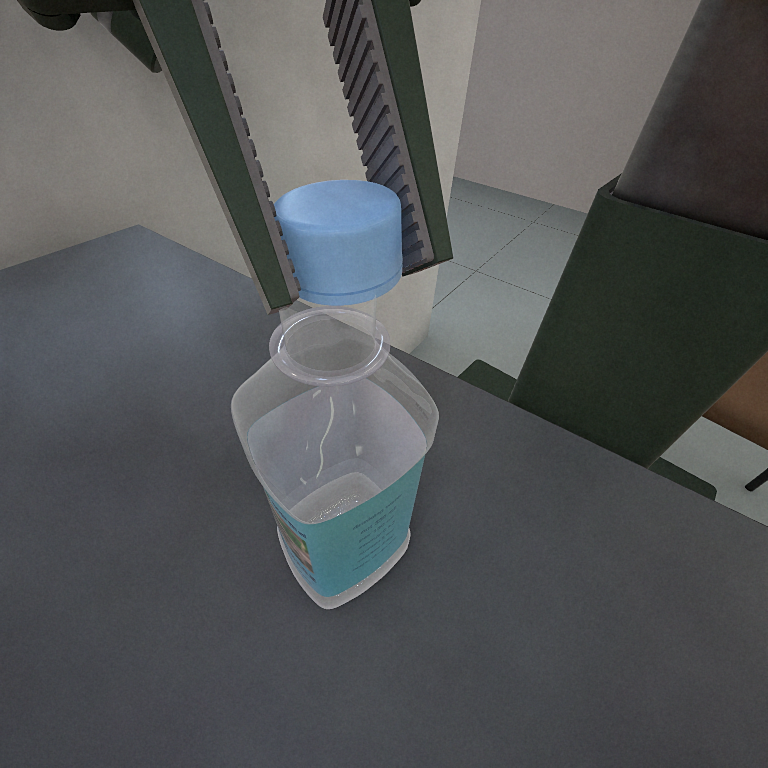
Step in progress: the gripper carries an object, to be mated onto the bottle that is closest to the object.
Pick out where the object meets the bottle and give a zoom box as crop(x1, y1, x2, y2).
crop(160, 140, 490, 470)
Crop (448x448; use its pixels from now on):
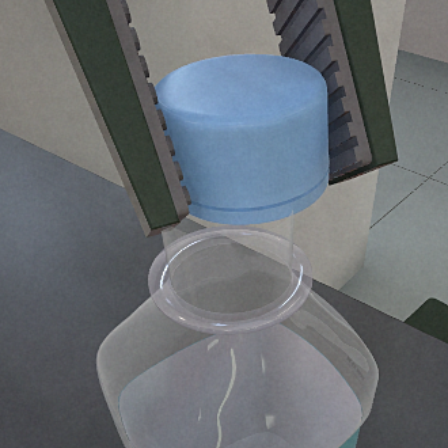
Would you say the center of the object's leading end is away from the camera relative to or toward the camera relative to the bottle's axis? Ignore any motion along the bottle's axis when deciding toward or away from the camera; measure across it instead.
away
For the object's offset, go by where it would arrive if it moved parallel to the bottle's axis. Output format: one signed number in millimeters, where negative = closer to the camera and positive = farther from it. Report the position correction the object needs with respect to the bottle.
-10.2
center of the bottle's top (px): (231, 271)
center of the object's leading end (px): (250, 180)
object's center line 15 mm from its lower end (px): (241, 105)
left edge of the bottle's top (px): (147, 274)
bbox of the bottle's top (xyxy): [147, 224, 313, 329]
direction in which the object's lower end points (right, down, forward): [0.03, 0.69, 0.72]
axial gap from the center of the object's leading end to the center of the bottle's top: 14.7 mm
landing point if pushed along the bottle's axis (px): (252, 240)
